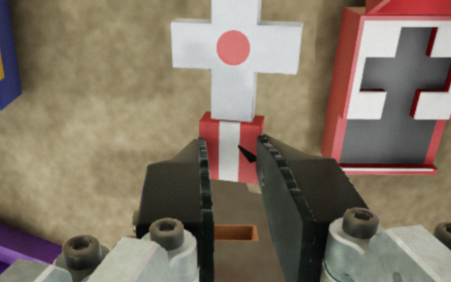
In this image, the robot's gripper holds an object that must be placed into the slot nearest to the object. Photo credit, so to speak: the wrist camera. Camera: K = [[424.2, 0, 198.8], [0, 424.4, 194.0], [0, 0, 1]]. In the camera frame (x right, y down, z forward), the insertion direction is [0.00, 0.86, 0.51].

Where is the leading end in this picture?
[230, 175]

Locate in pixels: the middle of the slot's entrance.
[228, 232]

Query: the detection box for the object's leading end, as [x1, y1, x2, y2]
[199, 166, 260, 184]

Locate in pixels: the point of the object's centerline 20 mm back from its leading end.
[232, 114]

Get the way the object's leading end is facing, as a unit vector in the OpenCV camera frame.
[0.01, 0.85, 0.52]

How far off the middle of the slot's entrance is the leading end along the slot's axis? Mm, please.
27.6 mm

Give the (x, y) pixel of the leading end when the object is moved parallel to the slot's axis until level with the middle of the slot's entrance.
[227, 245]

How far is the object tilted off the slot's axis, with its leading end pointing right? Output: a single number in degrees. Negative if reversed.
+0.6

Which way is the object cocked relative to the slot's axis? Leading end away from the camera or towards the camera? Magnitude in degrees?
Away, 1.1°

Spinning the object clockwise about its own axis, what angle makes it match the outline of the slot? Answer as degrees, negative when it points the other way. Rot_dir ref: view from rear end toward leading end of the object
-13.5

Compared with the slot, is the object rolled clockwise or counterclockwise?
Clockwise

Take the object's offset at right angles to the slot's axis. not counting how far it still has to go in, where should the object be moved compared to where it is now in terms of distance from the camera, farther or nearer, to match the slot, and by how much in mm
farther, 7.5 mm

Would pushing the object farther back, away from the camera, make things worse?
No

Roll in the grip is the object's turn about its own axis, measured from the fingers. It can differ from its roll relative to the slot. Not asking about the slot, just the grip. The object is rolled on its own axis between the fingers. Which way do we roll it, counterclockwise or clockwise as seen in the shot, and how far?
Counterclockwise, 14.4°
